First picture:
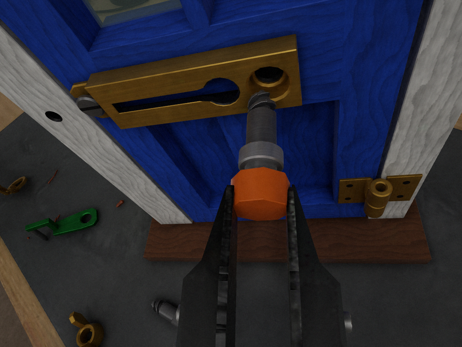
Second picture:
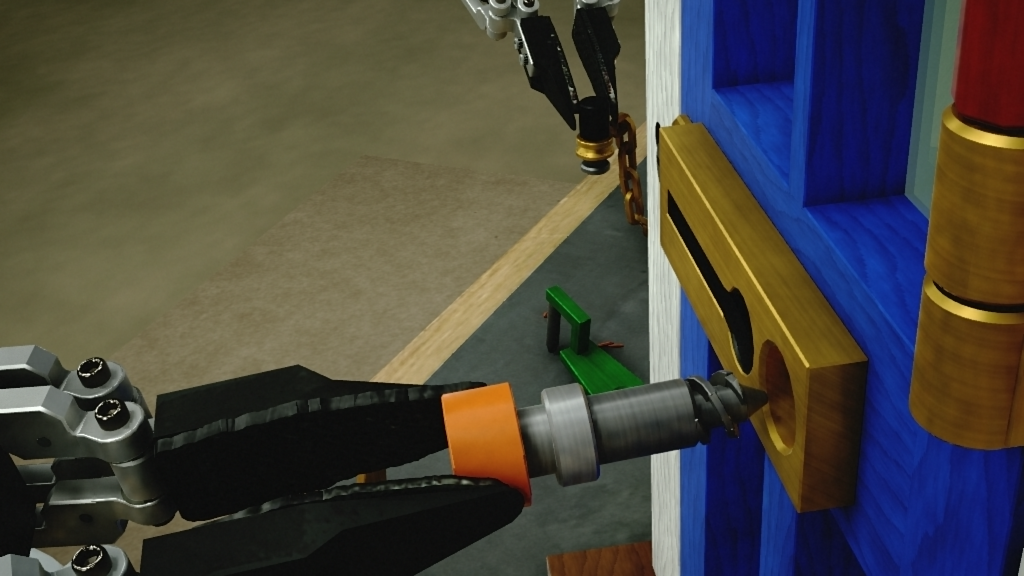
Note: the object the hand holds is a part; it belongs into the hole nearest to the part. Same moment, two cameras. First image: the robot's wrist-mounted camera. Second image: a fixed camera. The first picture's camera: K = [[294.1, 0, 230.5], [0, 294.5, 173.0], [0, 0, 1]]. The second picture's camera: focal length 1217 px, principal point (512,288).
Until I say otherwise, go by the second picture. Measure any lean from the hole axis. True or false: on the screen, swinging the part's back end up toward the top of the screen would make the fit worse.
False
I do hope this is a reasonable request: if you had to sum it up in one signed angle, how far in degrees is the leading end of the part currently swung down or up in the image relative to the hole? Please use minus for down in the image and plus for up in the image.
+3°
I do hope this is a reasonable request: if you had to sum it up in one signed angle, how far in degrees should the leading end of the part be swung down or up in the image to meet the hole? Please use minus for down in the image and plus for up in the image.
-3°
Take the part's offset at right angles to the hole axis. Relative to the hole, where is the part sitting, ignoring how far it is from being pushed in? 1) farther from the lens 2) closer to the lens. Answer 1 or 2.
1
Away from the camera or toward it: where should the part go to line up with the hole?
Toward it
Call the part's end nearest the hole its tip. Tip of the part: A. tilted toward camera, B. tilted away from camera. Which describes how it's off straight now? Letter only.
A
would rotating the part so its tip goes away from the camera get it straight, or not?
yes
